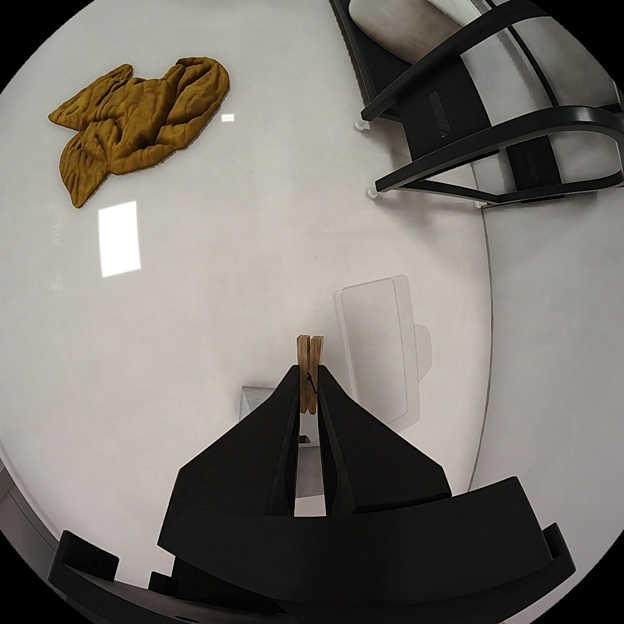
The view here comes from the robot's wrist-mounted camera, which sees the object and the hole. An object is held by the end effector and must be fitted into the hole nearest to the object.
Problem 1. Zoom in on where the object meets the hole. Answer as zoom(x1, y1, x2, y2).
zoom(200, 320, 360, 480)
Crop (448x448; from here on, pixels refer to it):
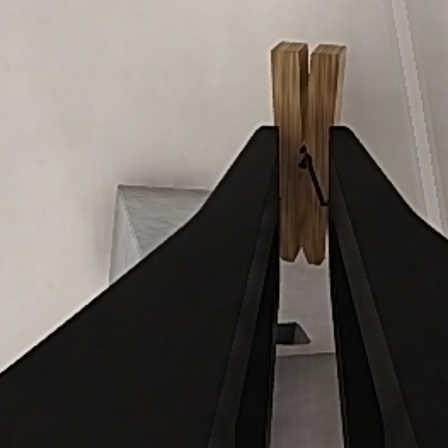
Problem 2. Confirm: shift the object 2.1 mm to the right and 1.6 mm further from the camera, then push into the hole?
Not yet. That move goes the wrong way. Tilt the object's rear end 7.2 degrees to the right and 6.6 degrees further from the camera, pivoting on its leading end. Twist it 32.8 degrees anticlockwise, as seen from its rear end. Move the object 2.1 mm to the left and 1.6 mm further from the camera. Then guide it straight in.
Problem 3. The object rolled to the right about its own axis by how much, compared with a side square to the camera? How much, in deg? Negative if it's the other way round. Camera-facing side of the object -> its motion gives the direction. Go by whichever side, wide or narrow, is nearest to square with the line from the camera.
-12.2
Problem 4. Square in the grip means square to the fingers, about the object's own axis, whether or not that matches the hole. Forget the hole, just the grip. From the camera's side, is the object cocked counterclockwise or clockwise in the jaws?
clockwise
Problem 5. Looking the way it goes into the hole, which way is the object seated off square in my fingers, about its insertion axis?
Clockwise
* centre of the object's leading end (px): [305, 254]
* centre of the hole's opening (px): [279, 334]
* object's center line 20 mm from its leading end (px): [307, 147]
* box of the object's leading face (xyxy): [277, 243, 331, 266]
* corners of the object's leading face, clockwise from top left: [286, 243], [331, 248], [324, 266], [277, 260]
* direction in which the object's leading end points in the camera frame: [-0.02, 0.99, 0.14]
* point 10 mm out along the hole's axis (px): [287, 286]
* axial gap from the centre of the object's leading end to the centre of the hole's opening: 17.4 mm
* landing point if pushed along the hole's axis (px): [290, 340]
